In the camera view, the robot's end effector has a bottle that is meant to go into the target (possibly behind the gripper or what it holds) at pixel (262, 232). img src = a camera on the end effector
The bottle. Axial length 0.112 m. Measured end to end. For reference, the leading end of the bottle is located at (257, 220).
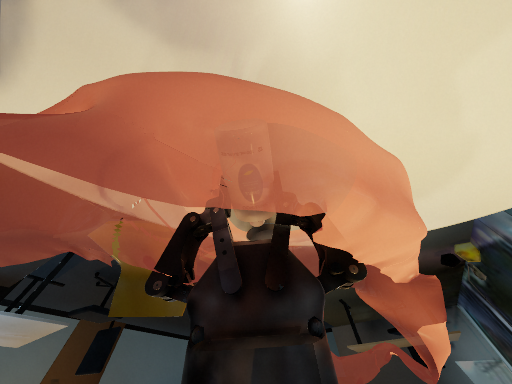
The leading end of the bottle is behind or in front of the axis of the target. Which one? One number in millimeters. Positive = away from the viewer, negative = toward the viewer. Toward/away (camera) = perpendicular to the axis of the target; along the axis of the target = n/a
-1.9

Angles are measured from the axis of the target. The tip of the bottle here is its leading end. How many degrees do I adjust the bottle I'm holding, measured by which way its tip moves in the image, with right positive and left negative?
9°
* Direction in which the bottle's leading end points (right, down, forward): [0.13, 0.77, 0.63]
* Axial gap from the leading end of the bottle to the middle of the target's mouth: 26.2 mm
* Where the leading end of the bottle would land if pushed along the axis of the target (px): (262, 233)
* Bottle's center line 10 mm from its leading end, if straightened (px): (254, 215)
